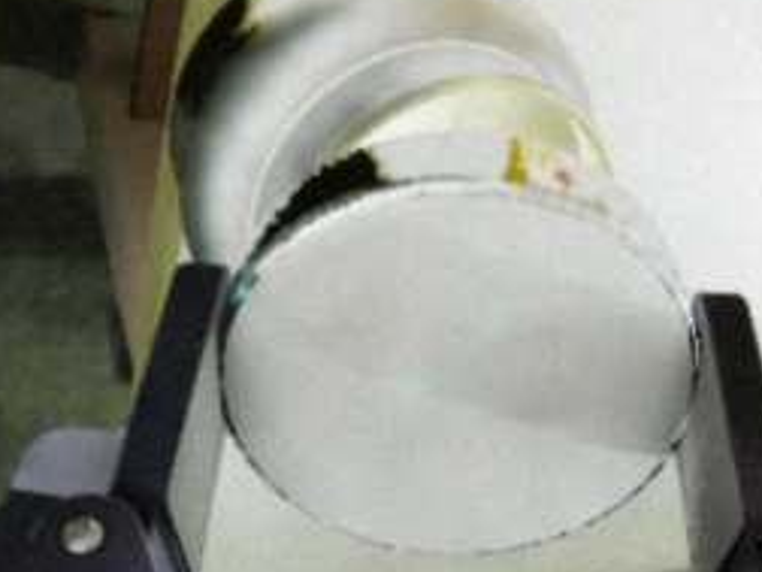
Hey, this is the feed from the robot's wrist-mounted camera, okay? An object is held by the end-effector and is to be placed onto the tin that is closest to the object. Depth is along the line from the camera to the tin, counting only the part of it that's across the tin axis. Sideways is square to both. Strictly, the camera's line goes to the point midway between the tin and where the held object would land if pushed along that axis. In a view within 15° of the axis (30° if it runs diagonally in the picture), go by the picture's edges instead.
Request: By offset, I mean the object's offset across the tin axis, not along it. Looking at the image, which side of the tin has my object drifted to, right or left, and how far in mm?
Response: Left, 7.9 mm

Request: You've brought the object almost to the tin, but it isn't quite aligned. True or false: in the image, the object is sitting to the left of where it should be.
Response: True

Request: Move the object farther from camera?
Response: Yes

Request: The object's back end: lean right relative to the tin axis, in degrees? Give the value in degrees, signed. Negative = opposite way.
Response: -21

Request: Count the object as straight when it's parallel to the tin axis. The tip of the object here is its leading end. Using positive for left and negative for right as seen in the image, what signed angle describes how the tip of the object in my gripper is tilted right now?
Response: -21°
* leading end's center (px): (457,336)
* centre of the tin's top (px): (462,258)
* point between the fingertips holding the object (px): (459,302)
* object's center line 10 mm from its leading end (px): (458,383)
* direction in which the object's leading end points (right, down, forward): [0.01, -0.44, 0.90]
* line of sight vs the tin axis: 39°
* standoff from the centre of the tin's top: 19.4 mm
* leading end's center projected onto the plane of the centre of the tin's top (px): (406,268)
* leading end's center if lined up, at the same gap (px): (519,323)
